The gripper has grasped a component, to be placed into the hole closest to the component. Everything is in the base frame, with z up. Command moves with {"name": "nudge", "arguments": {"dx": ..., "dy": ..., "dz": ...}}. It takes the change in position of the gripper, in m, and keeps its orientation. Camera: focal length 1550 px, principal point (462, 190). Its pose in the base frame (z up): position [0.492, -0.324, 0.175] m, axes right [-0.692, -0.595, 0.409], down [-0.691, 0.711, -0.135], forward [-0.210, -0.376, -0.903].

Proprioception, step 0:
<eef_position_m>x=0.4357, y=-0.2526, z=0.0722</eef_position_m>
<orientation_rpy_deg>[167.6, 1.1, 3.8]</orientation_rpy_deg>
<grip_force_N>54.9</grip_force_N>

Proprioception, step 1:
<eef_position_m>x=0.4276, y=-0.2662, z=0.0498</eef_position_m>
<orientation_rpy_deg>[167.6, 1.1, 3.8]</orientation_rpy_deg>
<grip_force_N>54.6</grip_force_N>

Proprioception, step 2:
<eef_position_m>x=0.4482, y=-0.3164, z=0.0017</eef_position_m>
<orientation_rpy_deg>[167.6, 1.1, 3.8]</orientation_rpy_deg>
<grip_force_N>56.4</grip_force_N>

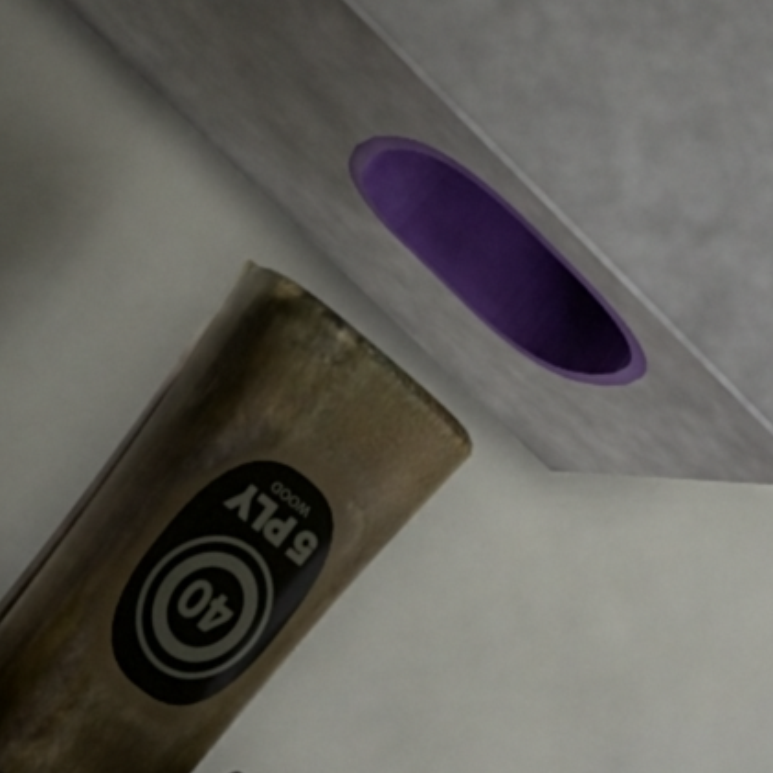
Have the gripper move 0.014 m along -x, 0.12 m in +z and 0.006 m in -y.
{"name": "nudge", "arguments": {"dx": -0.0140, "dy": -0.0060, "dz": 0.1200}}

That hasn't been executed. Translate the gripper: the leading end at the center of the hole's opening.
{"name": "nudge", "arguments": {"dx": -0.0068, "dy": -0.0200, "dz": -0.0037}}

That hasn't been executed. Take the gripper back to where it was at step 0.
{"name": "nudge", "arguments": {"dx": -0.0125, "dy": 0.0638, "dz": 0.0705}}
